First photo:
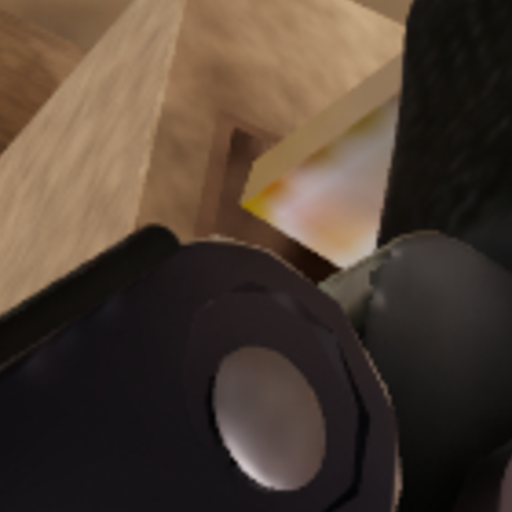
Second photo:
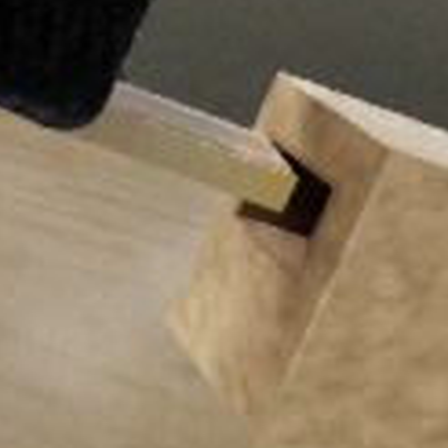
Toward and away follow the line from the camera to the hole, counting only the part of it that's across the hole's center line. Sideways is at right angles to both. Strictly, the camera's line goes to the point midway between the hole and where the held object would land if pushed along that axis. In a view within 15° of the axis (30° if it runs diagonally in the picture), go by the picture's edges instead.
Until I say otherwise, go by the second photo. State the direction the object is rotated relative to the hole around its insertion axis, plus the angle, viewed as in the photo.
clockwise, 9°
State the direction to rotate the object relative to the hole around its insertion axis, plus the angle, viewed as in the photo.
counterclockwise, 9°
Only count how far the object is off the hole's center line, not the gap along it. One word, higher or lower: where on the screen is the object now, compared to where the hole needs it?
higher
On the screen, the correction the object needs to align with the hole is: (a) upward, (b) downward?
(b) downward
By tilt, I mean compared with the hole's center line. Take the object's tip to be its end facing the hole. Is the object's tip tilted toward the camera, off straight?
Yes.
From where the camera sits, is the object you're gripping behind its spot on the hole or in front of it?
In front
